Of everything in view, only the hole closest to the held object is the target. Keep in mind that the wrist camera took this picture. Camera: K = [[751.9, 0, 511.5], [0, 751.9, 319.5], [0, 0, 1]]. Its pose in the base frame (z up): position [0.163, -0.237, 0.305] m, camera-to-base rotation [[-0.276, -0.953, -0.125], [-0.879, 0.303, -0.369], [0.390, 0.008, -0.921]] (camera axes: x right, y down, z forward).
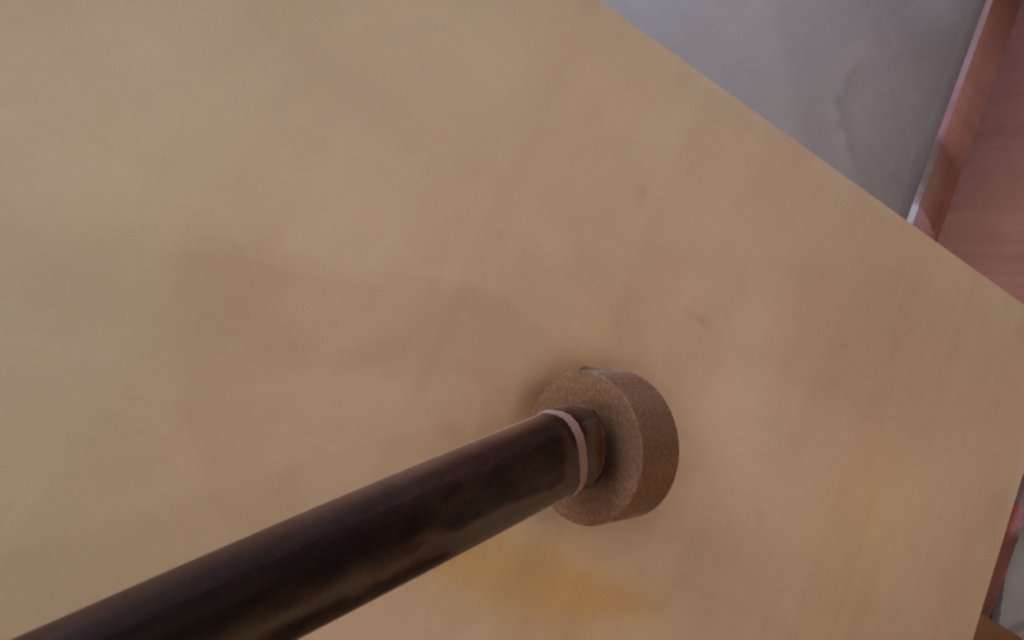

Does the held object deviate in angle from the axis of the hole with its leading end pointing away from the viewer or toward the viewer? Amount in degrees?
Away, 4°
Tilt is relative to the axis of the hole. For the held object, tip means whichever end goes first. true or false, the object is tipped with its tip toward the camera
false
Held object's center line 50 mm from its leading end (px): (497, 482)
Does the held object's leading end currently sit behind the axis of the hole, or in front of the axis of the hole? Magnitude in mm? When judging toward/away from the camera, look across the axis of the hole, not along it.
In front, 8.7 mm
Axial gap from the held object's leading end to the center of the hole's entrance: 7.2 mm
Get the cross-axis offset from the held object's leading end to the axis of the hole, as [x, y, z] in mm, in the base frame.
[-3.1, 4.0, -7.5]
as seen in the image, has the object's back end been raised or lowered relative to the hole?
it's been lowered.
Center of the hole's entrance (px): (580, 447)
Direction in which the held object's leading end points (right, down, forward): [0.65, -0.16, 0.74]
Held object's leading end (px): (583, 440)
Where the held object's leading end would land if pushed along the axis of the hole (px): (596, 439)
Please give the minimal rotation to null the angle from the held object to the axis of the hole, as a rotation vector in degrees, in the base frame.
[-5, 6, -11]
